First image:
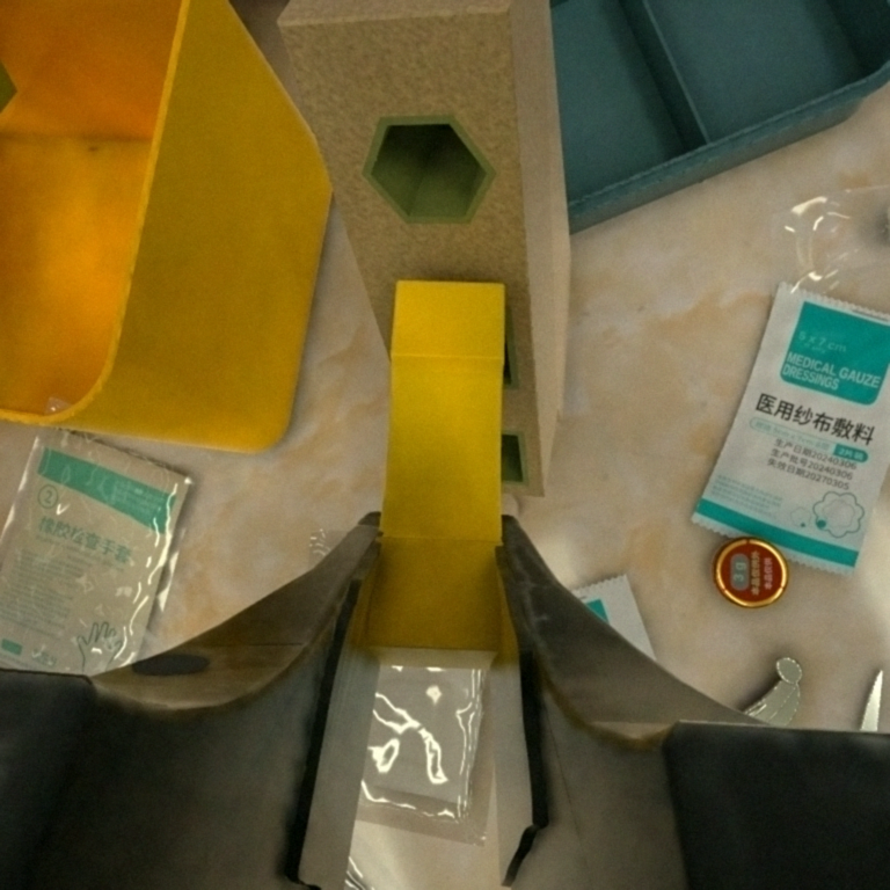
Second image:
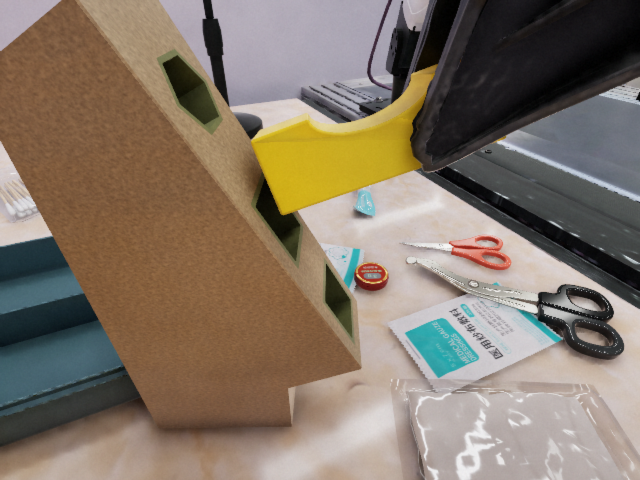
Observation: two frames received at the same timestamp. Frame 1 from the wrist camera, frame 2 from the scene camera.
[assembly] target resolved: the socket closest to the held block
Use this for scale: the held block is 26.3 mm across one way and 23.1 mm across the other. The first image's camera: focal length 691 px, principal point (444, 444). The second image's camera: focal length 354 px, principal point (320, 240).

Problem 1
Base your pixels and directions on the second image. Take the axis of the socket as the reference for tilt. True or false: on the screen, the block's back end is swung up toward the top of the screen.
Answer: False

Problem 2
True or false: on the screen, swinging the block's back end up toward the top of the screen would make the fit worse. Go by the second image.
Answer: False

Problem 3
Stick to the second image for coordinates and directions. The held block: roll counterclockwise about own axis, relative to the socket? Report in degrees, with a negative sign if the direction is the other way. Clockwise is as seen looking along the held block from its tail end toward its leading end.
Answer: -10

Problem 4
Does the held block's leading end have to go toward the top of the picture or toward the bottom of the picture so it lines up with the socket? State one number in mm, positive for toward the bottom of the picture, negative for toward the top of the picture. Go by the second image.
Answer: 16.5

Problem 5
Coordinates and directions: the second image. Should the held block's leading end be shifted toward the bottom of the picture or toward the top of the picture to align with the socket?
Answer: down

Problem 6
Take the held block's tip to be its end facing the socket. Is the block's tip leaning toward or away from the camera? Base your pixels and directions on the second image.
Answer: It's leaning toward the camera.

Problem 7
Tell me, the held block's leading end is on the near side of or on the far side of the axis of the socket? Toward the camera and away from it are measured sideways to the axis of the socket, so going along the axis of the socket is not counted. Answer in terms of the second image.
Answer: near side

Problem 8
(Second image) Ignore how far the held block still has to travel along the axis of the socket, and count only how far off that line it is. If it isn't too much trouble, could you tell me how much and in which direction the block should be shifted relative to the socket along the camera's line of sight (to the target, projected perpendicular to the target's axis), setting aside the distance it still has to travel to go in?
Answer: 6.4 mm away from the camera

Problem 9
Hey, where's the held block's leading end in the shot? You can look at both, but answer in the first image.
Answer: (450, 316)

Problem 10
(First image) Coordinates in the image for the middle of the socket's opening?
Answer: (462, 348)

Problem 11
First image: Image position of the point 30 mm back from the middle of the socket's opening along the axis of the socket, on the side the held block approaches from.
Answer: (437, 444)

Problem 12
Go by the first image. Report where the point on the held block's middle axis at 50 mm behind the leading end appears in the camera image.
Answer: (441, 522)

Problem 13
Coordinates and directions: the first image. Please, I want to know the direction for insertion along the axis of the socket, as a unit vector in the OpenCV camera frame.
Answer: [0.21, -0.82, 0.53]

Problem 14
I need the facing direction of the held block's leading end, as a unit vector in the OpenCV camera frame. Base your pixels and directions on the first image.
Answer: [0.04, -0.91, 0.42]

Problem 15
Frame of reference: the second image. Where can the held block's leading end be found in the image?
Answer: (269, 171)

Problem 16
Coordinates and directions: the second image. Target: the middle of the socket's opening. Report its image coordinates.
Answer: (280, 217)

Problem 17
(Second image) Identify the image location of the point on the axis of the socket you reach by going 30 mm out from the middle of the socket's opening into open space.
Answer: (352, 185)

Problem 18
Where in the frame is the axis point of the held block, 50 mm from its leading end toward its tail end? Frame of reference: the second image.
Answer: (407, 122)

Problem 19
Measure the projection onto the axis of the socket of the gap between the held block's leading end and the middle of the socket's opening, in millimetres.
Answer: 5.9 mm

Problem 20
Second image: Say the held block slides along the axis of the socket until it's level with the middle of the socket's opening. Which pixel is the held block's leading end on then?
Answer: (255, 178)

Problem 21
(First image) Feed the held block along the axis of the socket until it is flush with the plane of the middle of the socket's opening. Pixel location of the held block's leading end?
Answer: (455, 297)
